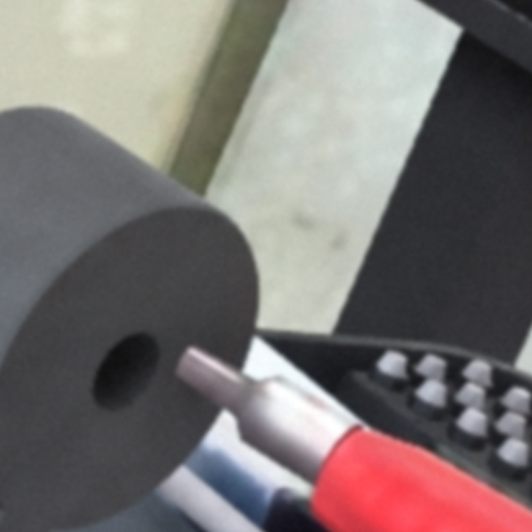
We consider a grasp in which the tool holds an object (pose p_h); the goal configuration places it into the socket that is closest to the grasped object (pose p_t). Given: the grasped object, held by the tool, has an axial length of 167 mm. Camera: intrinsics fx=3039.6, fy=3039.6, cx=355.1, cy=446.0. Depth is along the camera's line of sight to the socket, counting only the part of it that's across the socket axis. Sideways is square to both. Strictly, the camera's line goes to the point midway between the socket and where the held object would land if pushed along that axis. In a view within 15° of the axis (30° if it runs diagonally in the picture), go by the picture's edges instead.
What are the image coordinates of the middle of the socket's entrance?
[126, 371]
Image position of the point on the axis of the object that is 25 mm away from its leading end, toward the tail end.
[424, 502]
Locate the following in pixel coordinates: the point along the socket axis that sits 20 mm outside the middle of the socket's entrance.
[286, 486]
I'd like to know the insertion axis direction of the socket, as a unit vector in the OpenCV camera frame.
[-0.70, -0.48, 0.52]
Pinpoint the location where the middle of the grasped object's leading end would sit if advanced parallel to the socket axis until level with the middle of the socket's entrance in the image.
[159, 342]
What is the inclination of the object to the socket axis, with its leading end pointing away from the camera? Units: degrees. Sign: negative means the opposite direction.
-10
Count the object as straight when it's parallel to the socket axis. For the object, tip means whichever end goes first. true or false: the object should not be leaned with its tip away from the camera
false
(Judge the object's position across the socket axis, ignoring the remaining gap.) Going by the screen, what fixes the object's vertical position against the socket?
Bring it lower
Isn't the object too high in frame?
Yes
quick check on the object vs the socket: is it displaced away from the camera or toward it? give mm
away from the camera, 1.5 mm
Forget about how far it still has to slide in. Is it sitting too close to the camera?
No
